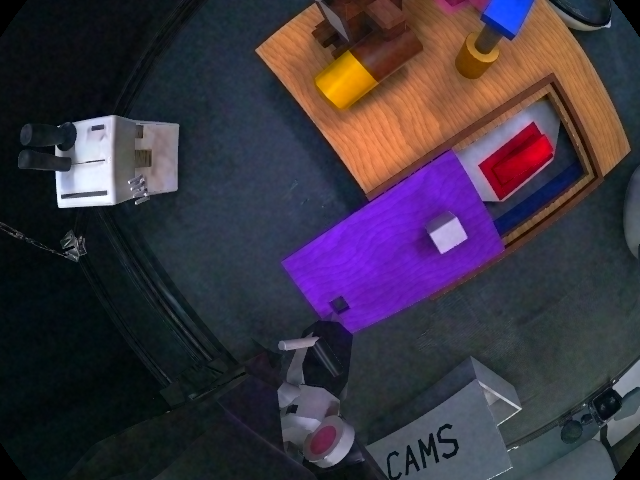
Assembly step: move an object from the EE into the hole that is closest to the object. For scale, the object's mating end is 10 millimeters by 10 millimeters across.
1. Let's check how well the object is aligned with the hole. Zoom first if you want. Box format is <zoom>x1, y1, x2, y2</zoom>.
<zoom>270, 250, 380, 360</zoom>
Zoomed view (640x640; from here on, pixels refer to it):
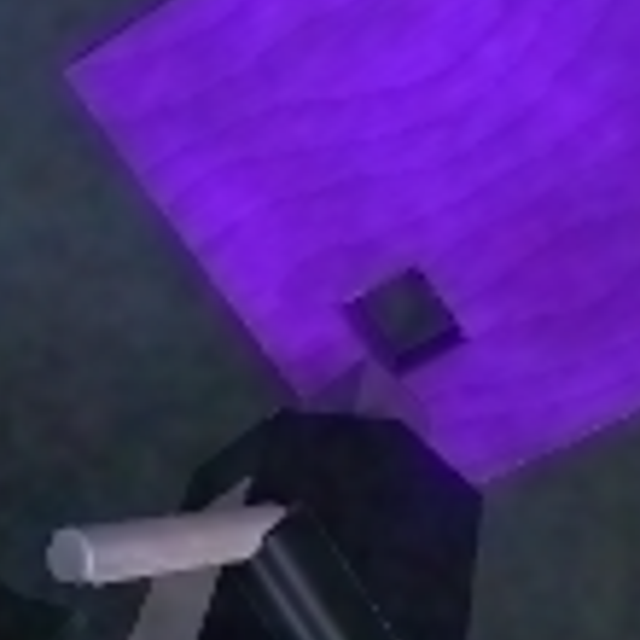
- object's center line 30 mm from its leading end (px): (327, 568)
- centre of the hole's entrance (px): (401, 323)
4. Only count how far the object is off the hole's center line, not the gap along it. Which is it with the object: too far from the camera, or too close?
Too close to the camera, 6.6 mm.
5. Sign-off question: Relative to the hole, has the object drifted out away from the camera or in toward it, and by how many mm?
In toward the camera, 6.6 mm
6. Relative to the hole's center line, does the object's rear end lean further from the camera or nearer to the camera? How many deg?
nearer, 2 degrees
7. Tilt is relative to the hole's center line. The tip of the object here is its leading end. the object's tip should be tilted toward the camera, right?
yes
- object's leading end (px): (369, 392)
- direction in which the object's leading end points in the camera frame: [0.17, -0.26, 0.95]
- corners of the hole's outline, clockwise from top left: (336, 306), (414, 265), (467, 340), (389, 378)
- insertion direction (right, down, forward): [0.27, -0.26, 0.93]
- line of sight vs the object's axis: 33 degrees
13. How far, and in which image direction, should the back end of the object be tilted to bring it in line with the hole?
6° to the left
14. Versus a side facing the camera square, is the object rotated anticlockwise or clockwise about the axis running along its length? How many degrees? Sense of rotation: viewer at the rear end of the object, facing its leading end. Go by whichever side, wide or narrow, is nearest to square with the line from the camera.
clockwise, 35 degrees
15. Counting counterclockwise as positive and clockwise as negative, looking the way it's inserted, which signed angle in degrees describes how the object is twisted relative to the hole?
9°
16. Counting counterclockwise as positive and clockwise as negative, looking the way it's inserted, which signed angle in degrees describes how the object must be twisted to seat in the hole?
-9°
